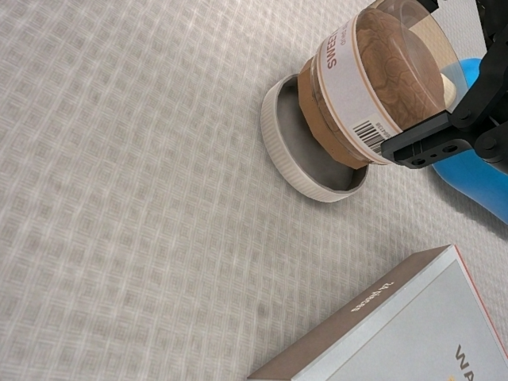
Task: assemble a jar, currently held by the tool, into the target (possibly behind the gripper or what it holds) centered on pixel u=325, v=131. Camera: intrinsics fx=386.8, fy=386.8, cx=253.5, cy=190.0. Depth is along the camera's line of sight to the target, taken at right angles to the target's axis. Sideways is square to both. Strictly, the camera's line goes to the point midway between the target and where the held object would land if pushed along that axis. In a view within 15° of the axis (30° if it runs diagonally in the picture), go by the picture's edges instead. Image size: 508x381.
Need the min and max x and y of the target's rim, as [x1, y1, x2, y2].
[277, 76, 367, 191]
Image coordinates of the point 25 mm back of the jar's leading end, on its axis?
(373, 93)
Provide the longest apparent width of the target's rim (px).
127 px
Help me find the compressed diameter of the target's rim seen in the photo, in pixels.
73 px
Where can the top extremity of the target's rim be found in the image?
(292, 77)
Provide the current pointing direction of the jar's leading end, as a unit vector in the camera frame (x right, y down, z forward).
[-0.62, 0.31, 0.72]
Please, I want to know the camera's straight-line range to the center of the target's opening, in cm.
24.3 cm
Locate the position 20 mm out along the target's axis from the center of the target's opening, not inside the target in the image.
(351, 116)
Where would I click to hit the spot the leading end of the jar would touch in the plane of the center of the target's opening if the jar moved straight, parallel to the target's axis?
(334, 116)
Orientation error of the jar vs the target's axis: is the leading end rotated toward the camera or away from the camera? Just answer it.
Toward
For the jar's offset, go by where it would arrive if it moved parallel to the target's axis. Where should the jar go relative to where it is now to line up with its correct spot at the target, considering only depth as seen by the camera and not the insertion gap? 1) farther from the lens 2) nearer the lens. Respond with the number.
2
